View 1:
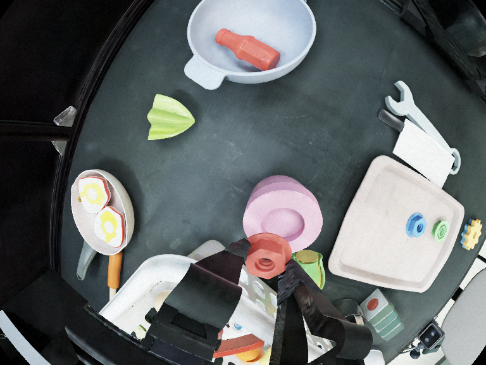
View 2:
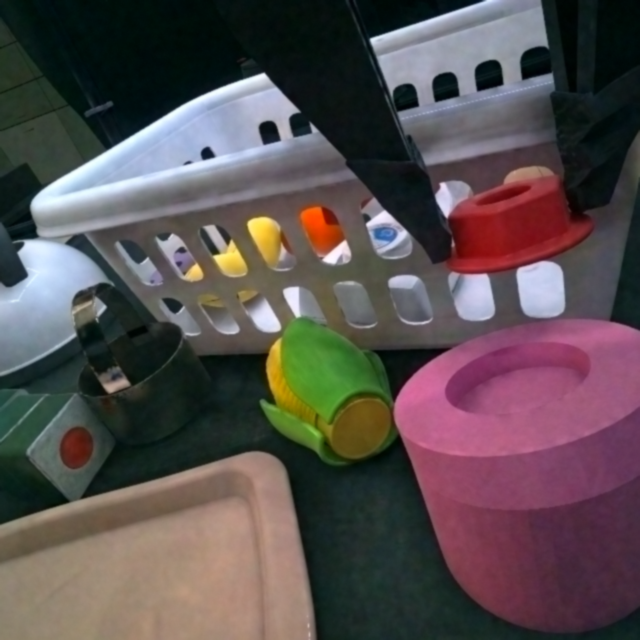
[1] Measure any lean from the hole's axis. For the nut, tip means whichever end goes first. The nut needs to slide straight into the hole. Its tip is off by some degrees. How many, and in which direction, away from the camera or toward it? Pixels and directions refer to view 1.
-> 4 degrees, away from the camera.

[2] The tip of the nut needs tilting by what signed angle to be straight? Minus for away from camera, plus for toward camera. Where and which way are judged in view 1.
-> +4°

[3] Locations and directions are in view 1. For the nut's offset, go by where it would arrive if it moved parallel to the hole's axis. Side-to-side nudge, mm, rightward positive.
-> 11.2 mm

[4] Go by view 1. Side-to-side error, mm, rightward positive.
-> -11.2 mm
